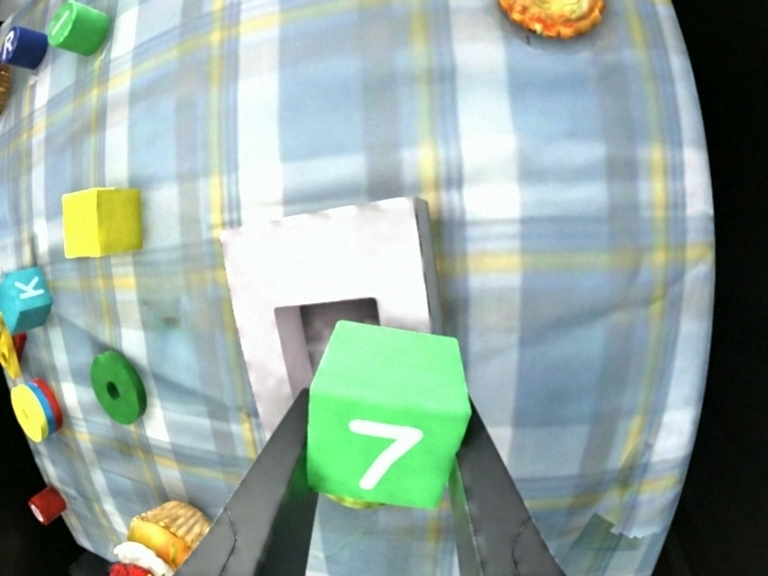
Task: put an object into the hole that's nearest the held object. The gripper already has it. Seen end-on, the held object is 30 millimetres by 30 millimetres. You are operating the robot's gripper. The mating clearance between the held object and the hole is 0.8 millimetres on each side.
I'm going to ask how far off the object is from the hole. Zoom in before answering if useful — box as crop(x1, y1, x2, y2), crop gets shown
crop(200, 116, 660, 576)
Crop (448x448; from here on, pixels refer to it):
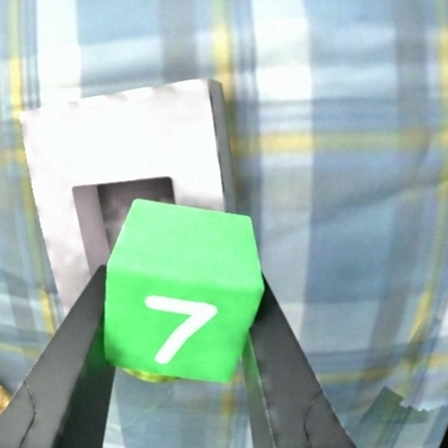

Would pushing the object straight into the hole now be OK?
No. Swing the object's rear end 7 degrees to the left and 9 degrees toward the top of the picture, pivoting on its leading end. Turn it 18 degrees anticlockwise, as seen from its rear end. Move the object 18.5 mm to the left and 2.2 mm toward the top of the picture. Then guide it straight in.

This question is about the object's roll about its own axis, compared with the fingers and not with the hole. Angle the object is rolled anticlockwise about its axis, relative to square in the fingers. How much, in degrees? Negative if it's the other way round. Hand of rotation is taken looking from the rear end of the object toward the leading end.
-10

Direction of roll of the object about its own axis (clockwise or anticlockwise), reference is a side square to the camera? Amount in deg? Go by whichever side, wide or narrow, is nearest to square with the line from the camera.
Clockwise, 3 degrees

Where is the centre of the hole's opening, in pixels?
(128, 232)

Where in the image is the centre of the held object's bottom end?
(184, 255)

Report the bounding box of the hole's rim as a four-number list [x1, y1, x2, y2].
[71, 175, 187, 280]

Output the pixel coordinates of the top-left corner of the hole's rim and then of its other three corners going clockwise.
(71, 186), (171, 175), (187, 278), (91, 280)

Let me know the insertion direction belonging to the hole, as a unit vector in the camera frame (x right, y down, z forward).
[0.19, -0.18, 0.96]

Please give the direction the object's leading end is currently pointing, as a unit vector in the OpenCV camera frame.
[0.07, -0.34, 0.94]

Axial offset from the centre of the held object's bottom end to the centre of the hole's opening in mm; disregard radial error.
8.2 mm

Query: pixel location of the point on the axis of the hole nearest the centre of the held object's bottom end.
(118, 242)

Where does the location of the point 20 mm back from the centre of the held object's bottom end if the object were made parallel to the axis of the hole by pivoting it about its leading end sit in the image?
(168, 290)

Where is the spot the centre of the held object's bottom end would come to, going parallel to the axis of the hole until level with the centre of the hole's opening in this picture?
(189, 244)
